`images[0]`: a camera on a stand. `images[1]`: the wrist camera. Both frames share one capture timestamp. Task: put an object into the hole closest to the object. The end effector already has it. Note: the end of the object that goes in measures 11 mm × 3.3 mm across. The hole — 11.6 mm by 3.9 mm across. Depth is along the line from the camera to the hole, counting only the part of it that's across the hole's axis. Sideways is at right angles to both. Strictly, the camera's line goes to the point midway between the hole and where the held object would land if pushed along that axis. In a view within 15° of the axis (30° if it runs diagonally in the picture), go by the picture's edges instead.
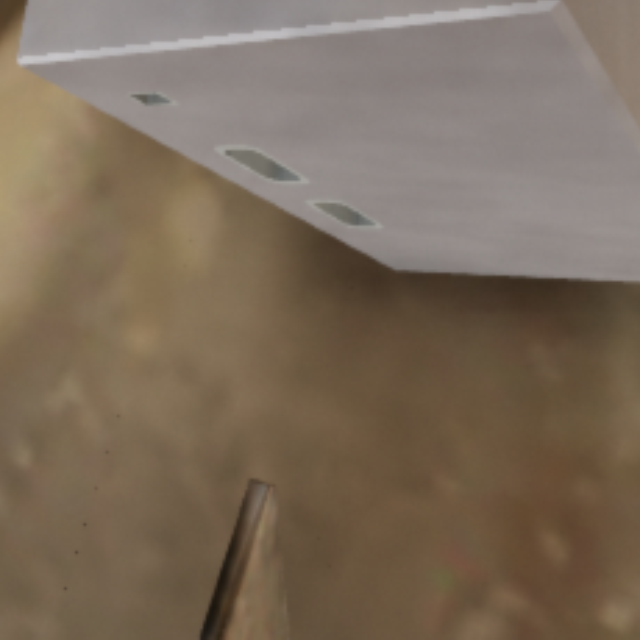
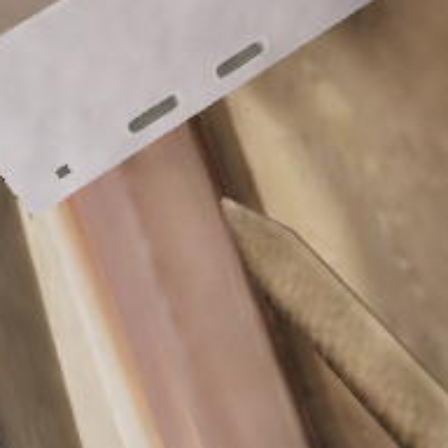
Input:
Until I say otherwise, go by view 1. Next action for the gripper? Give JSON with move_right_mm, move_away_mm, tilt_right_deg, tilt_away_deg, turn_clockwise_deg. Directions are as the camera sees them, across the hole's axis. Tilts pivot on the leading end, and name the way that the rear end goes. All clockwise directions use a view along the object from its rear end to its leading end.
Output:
{"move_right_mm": -3.0, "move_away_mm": 2.9, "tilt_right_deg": 1, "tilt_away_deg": -4, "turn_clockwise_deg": 11}
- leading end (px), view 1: [262, 481]
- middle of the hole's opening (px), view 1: [263, 165]
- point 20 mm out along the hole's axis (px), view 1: [241, 368]
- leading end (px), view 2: [224, 201]
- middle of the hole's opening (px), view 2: [153, 114]
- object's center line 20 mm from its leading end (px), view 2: [294, 276]
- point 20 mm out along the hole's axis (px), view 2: [206, 176]
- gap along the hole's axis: 29.8 mm
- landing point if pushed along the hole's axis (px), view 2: [142, 104]
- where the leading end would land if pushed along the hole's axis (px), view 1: [295, 161]
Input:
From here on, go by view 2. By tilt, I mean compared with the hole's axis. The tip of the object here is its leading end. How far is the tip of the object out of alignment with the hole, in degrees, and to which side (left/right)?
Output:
2 degrees, left
